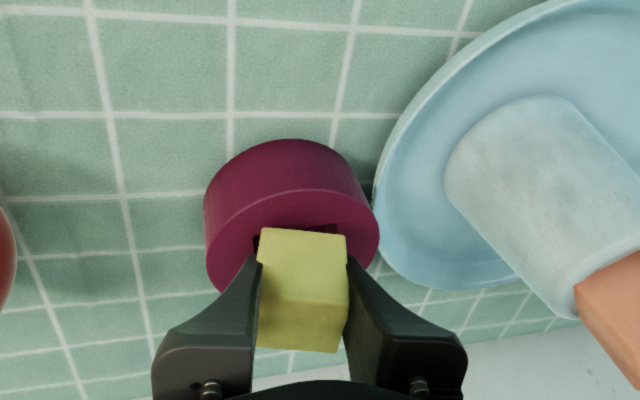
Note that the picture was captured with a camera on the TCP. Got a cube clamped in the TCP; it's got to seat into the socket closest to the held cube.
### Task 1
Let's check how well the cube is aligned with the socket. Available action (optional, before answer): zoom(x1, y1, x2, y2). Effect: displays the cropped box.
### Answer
zoom(220, 150, 440, 370)
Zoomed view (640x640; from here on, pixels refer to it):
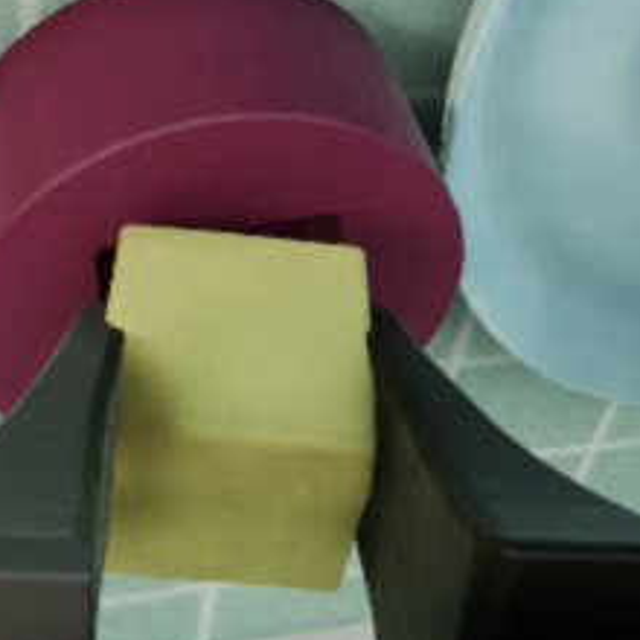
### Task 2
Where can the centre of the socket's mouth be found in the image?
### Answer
(222, 311)
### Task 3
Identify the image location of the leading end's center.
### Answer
(234, 318)
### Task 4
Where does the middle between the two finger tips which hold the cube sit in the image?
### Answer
(231, 363)
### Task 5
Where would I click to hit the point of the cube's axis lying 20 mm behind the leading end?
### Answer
(226, 428)
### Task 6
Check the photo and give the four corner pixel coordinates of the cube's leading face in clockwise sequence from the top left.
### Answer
(120, 223), (367, 246), (335, 401), (115, 382)
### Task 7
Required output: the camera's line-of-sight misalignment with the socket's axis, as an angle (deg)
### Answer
50
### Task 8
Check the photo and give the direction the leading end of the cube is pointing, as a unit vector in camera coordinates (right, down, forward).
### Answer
[0.02, -0.65, 0.76]
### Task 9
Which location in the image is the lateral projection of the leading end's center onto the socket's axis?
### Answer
(231, 349)
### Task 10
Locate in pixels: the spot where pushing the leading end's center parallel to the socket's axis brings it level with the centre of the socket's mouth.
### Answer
(224, 280)
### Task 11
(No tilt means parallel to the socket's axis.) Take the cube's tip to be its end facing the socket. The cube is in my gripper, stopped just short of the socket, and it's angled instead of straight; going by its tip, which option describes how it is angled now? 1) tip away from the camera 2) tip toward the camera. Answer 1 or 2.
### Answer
1
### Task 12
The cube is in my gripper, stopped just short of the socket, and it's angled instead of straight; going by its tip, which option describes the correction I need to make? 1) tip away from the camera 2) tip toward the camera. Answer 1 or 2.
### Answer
2
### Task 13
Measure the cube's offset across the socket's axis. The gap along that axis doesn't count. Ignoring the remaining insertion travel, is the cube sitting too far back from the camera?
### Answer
No.
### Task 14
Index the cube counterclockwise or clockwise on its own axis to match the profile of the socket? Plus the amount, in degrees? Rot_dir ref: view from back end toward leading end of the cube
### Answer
5 degrees counterclockwise
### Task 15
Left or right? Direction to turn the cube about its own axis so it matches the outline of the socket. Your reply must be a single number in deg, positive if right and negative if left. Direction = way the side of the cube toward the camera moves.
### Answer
-5
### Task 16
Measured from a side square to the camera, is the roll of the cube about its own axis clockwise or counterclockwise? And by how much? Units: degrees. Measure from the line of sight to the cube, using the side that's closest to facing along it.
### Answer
2 degrees clockwise
